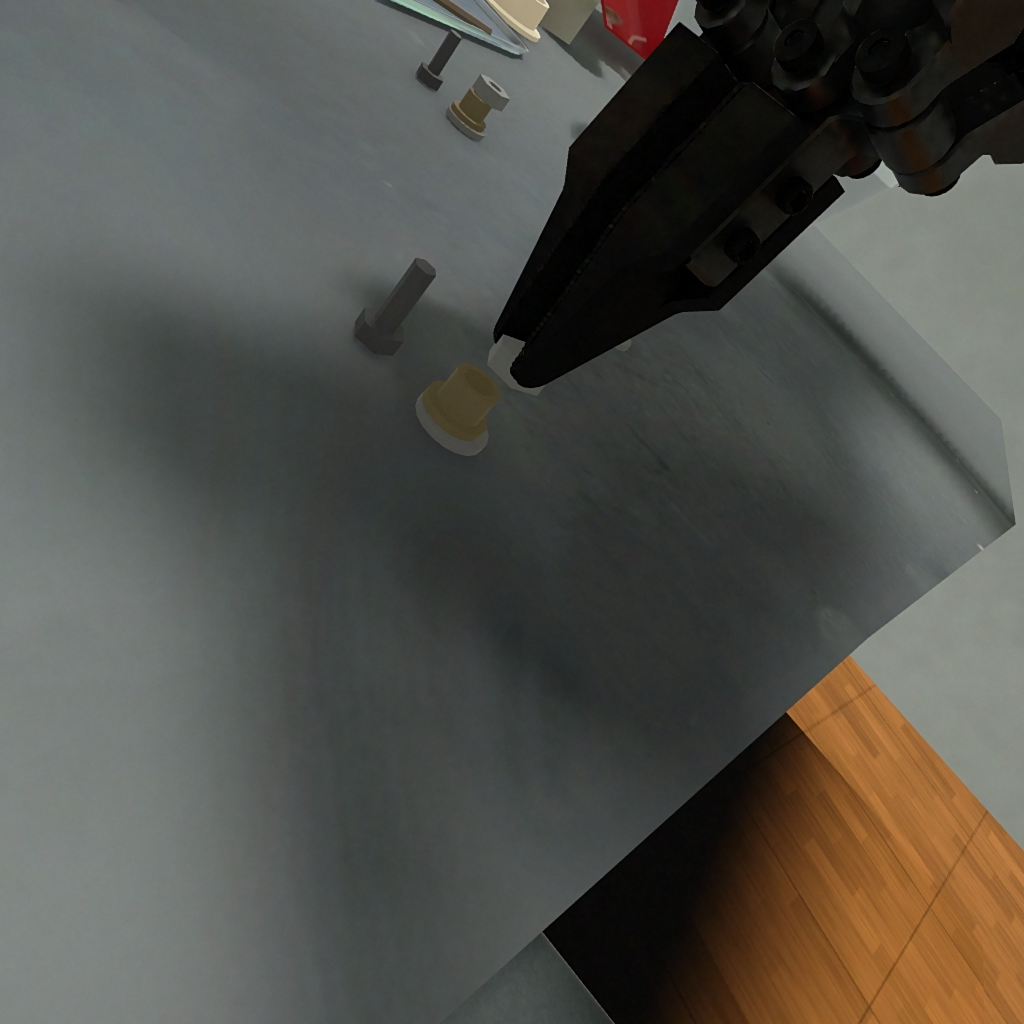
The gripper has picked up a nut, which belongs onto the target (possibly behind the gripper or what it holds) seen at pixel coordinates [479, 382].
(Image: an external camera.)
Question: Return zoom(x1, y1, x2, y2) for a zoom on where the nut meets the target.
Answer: zoom(420, 310, 560, 450)
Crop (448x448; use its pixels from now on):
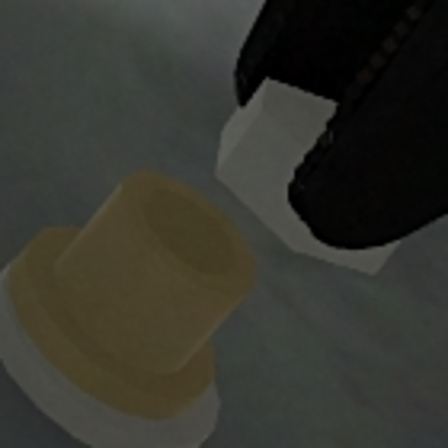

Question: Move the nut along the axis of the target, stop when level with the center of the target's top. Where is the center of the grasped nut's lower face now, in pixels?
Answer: [254, 251]

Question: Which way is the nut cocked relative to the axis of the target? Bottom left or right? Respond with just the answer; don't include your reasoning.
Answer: right

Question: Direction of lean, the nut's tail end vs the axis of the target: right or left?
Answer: left

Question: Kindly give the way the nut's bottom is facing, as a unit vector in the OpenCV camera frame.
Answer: [-0.55, 0.67, 0.50]

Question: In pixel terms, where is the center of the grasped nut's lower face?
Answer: [298, 201]

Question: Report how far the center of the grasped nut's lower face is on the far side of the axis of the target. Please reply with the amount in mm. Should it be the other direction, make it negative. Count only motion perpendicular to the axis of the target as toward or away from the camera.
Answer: 3.8

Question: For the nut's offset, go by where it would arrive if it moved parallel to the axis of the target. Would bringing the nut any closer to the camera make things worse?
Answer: No

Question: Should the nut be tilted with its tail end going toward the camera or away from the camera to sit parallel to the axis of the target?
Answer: toward

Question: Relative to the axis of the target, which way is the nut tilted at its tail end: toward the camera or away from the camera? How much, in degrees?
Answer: away, 3°

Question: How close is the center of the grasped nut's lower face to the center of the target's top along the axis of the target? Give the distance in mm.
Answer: 4.4 mm

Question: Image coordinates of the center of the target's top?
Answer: [190, 232]
